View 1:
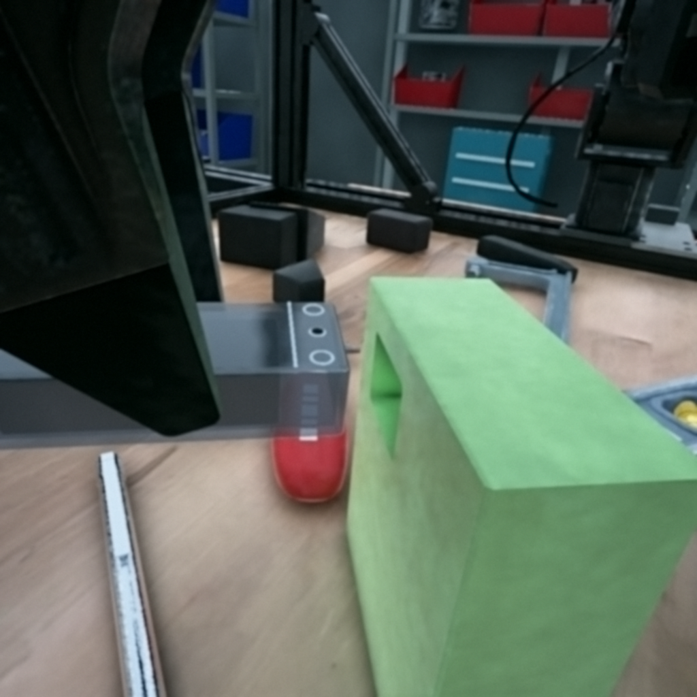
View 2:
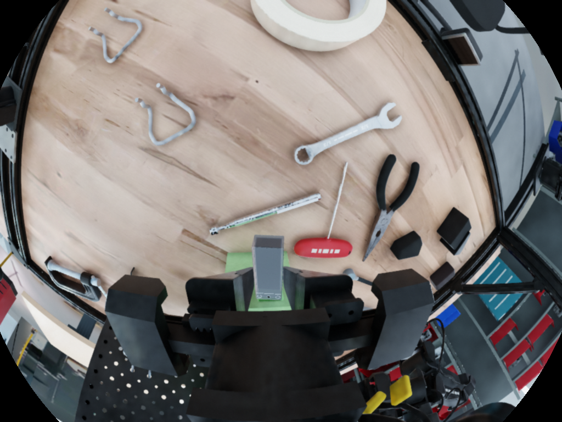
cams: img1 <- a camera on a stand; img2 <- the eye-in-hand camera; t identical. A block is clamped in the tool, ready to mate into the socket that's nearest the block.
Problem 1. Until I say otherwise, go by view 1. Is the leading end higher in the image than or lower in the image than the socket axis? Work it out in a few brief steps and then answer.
Leading end at (339, 366), socket at (384, 392)
Gap along the axis ≈ 10.5 mm
Pushed straight in, it lands at (388, 365)
Its miss has a component of 26.6 px toward the top of the picture
Scale that way ≈ 4.66 px/mm
Offset = 26.6 / 4.66 = 5.7 mm
Final answer: higher

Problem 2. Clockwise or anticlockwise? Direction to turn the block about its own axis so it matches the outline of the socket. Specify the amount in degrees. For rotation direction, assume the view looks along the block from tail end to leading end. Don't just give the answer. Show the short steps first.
Across its leading end, its midline runs from (336, 397) to (342, 331)
Matched to the socket, that would run from (337, 400) to (341, 328)
So it's rolled about 8° clockwise
Final answer: 8 deg anticlockwise

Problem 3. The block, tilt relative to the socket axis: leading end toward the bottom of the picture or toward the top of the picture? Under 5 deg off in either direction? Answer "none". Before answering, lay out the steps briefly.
Leading end at (339, 366)
50 mm back along its center line: (79, 371)
If it were straight, that would be at (80, 368)
The difference has a component of 2.7 px toward the bottom of the picture
At about 5.24 px/mm, that's 2.7 / 5.24 = 0.5 mm
Its tail end leans asin(0.5 / 50) = 1° that way, so its leading end points toward the top of the picture
Final answer: none

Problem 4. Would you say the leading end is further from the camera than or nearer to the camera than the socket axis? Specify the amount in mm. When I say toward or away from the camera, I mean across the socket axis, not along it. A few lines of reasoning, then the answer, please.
View 1: leading end at (339, 366), socket at (384, 392)
View 2: leading end at (269, 293), socket at (270, 293)
Let g be the gap along the axis, d the offset away from view 1's camera, and s the offset downward in view 1
s ≈ -5.7 mm
In view 1 it looks 9.1 mm out along the axis: 0.97 g + 0.23 d + 0.01 s = 9.1
In view 2 it looks -0.7 mm across the axis (right is positive): 0.82 d - 0.57 s = -0.7
Solving: g = 10.6 mm, d = -4.8 mm
Final answer: 4.8 mm nearer

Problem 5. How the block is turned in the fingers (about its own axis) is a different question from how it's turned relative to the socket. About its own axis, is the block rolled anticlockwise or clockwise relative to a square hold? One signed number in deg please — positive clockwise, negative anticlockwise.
6
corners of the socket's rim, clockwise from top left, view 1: (376, 329), (403, 386), (392, 464), (369, 396)
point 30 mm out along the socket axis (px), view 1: (244, 394)
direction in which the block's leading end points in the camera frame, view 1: [0.99, -0.01, 0.17]
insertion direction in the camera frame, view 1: [0.99, 0.00, 0.16]
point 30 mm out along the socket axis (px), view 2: (270, 274)
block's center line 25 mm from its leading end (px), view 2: (269, 275)
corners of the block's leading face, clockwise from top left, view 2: (257, 285), (282, 287), (281, 300), (255, 299)
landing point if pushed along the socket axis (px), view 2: (269, 299)

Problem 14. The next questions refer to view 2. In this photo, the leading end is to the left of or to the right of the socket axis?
left

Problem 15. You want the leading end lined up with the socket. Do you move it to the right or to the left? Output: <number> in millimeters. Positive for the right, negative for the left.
0.7

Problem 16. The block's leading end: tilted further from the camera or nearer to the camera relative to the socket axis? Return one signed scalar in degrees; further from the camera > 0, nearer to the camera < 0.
0

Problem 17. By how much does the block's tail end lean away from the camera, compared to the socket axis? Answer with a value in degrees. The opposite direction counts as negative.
0
